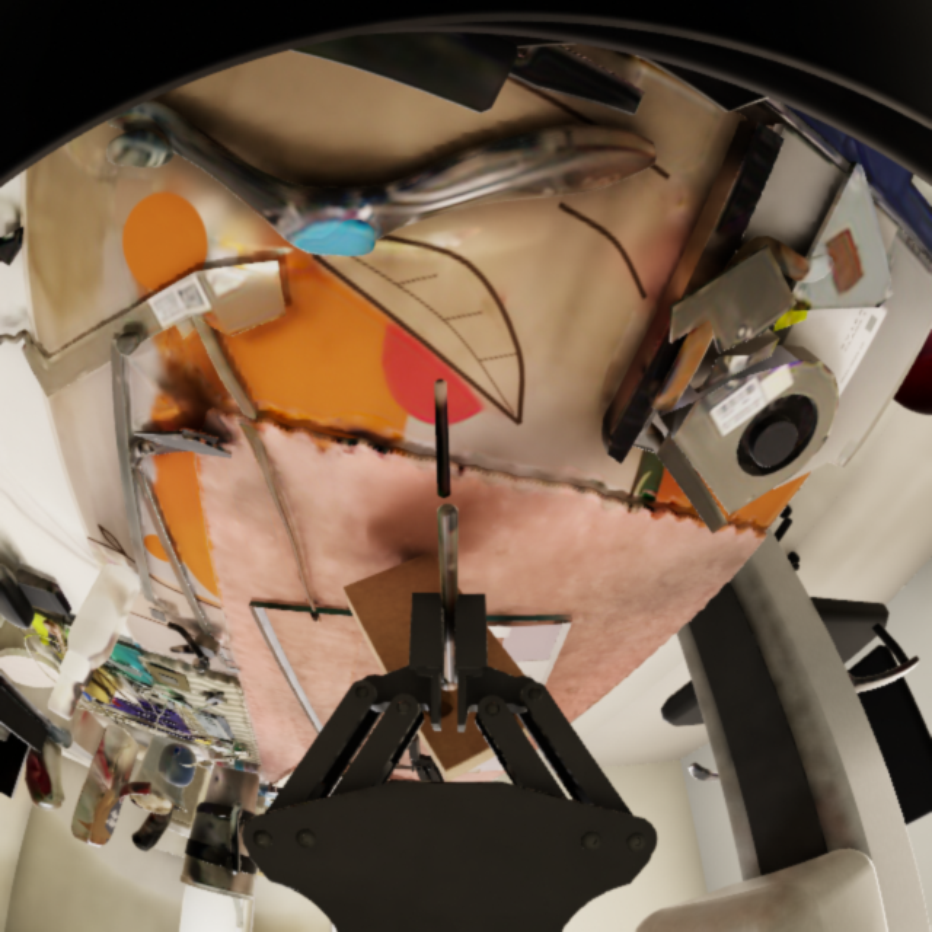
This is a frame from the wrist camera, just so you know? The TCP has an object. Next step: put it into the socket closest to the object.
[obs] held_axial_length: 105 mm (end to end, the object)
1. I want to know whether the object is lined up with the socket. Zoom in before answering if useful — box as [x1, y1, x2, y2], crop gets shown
[380, 600, 530, 750]
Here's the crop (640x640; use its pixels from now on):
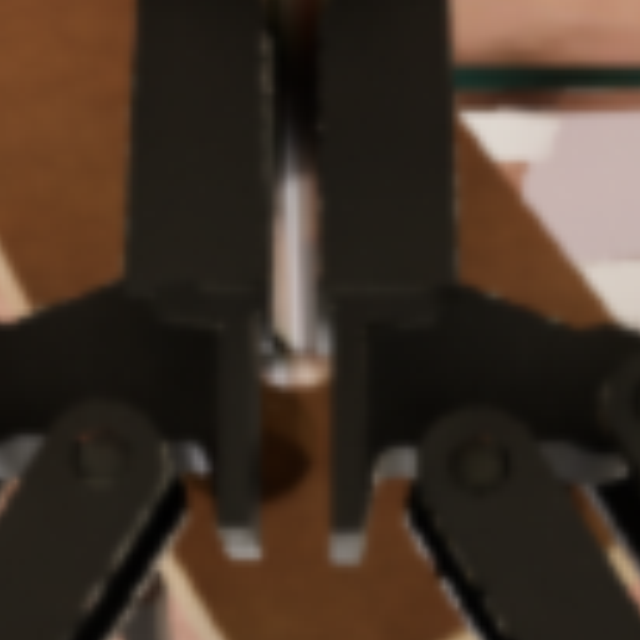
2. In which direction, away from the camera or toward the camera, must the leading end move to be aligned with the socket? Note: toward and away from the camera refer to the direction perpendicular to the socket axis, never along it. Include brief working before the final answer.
Leading end at [297, 343], socket at [245, 440]
Gap along the axis ≈ 27.5 mm
Pushed straight in, it lands at [303, 474]
Its miss has a component of 37.6 px toward the camera
Scale that way ≈ 9.95 px/mm
Offset = 37.6 / 9.95 = 3.8 mm
Answer: away
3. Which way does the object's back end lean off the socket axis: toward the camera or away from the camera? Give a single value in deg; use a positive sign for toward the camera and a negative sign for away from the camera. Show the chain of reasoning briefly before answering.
If it were straight, the object would be seen about 26° from end-on
It's seen about 28° from end-on
Its back end leans 28 - 26 = 2° away from the camera, so its leading end points toward the camera
Answer: -2
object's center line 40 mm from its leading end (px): [286, 43]
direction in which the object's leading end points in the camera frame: [-0.01, 0.81, 0.59]
